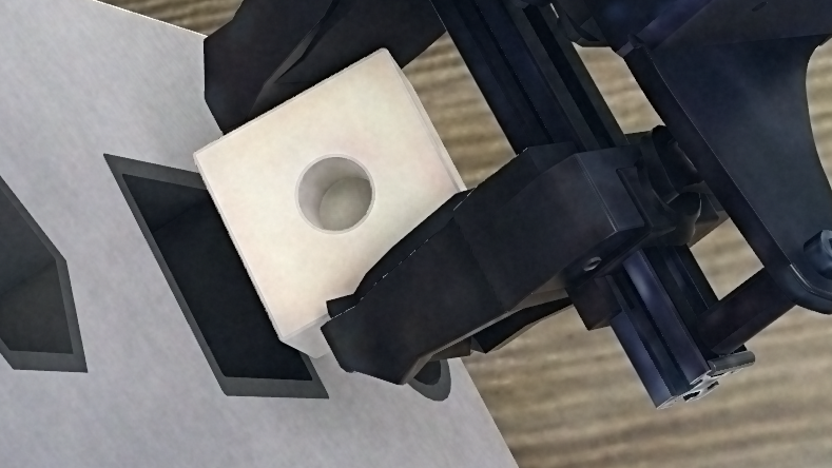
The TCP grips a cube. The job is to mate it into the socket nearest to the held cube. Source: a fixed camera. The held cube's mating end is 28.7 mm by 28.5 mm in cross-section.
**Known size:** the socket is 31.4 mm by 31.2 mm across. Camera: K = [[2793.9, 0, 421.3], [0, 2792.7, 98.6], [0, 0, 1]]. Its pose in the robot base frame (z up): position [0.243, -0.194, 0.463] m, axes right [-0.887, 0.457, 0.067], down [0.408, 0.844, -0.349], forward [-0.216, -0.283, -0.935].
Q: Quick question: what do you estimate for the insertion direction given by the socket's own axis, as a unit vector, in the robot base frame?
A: [0.89, 0.00, -0.46]
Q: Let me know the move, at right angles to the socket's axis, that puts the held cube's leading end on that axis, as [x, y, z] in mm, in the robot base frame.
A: [-0.1, -0.3, -0.2]
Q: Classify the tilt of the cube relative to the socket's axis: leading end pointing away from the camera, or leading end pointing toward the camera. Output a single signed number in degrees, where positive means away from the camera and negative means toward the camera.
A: -12
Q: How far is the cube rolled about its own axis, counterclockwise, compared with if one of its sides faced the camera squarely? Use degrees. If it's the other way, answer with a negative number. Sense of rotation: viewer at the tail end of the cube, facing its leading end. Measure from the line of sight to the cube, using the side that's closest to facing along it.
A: -11
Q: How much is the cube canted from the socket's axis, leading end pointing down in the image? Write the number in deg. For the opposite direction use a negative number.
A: -4
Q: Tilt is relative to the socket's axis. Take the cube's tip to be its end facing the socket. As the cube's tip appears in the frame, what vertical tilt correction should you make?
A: Tip tilted down
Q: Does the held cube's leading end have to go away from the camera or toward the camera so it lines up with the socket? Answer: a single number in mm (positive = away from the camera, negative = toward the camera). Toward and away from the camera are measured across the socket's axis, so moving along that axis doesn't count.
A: +0.3
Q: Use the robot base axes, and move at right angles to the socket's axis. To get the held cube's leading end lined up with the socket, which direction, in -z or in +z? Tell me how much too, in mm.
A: -z, 0.2 mm
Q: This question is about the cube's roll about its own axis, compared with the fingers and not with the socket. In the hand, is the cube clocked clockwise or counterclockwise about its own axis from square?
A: counterclockwise
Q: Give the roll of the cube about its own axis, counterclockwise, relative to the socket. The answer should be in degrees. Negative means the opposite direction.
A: +4
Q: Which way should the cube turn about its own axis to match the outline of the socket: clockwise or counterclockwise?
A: clockwise
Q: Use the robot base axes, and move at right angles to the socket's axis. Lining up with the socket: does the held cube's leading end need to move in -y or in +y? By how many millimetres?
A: -y, 0.3 mm
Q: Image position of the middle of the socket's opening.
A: [219, 279]
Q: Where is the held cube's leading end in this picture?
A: [251, 260]
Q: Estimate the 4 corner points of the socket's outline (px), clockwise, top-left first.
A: [120, 173], [215, 191], [313, 380], [223, 376]
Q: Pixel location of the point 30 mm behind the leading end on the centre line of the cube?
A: [444, 158]
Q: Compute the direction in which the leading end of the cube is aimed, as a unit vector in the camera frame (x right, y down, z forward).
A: [-0.88, 0.47, 0.02]
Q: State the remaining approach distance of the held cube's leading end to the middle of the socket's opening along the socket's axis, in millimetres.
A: 5.5 mm
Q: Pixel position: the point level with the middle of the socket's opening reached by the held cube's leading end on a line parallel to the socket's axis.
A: [219, 281]
